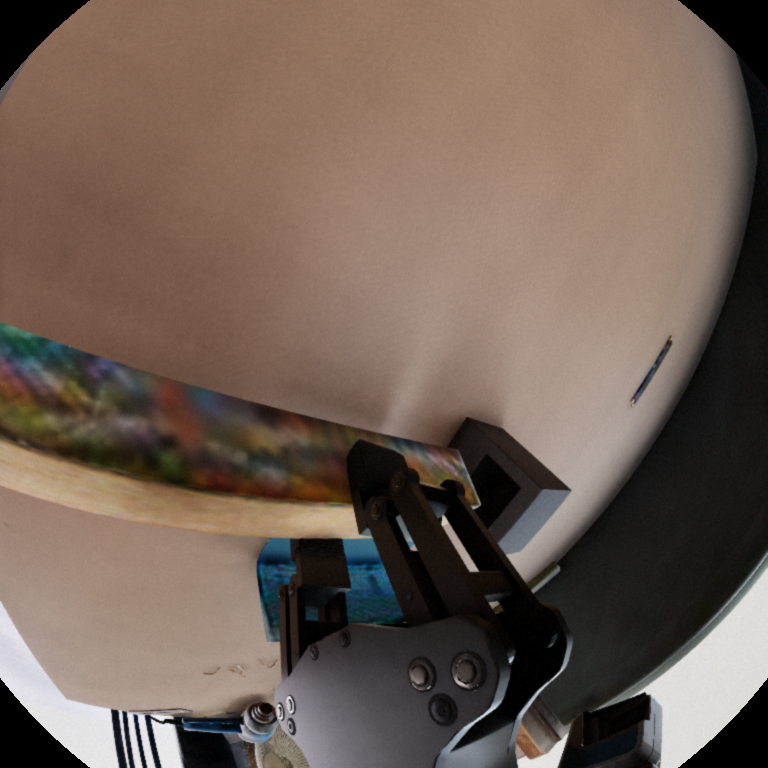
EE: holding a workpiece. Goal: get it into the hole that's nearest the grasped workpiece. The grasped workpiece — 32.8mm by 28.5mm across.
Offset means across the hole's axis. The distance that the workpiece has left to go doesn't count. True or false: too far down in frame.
True

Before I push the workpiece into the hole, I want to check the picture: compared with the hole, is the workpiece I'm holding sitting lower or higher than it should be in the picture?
lower

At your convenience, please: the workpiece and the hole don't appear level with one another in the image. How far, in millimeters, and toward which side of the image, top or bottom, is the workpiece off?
Toward the bottom, 1 mm

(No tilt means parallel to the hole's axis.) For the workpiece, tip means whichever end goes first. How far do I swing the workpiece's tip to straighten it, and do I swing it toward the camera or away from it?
5°, toward the camera

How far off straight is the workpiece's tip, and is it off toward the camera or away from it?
5°, away from the camera

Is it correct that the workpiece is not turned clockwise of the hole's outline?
No

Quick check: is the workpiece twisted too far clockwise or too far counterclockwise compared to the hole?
clockwise
